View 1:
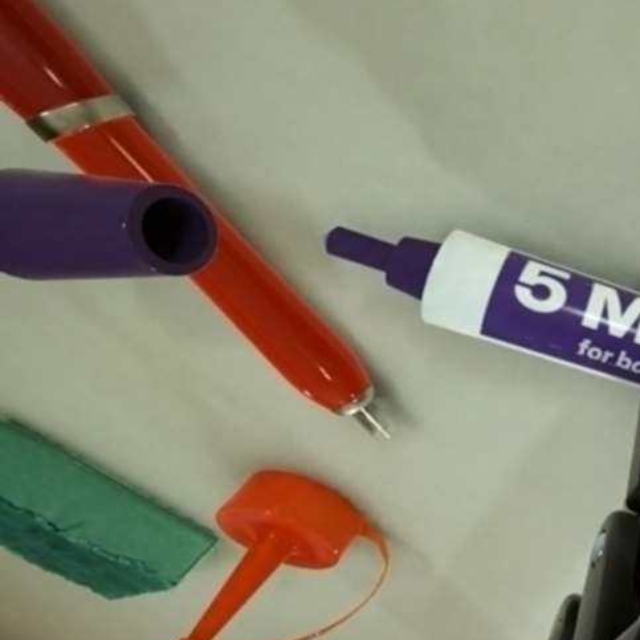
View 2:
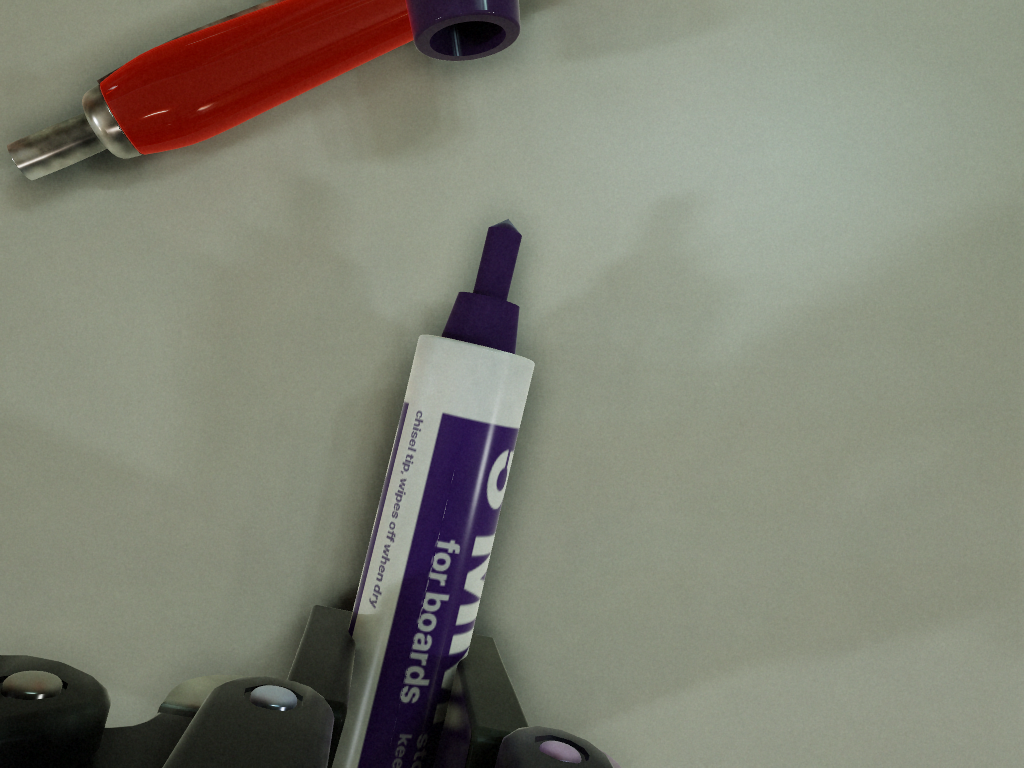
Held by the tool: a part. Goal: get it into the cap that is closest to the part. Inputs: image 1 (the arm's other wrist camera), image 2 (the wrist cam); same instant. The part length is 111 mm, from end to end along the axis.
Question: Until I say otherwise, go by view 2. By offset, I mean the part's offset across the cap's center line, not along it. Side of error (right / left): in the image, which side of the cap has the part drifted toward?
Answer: Right
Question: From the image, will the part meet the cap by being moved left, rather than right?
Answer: Yes
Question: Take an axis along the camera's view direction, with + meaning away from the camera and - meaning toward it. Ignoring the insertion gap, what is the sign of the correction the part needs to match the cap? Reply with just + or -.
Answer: +
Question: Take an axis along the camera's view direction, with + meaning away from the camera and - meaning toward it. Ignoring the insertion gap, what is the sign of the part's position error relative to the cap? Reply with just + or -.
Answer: -
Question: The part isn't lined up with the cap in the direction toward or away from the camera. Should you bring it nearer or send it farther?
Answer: Farther
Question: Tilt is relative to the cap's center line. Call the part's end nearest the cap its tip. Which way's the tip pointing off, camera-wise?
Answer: Away from the camera.
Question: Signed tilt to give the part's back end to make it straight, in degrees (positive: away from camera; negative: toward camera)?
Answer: +3°
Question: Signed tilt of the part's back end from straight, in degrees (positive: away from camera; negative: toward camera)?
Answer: -3°
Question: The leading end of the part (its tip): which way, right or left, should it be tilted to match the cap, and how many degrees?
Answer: Left, 21°
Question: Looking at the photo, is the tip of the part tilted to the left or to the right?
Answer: To the right.
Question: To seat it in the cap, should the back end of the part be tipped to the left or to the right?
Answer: right
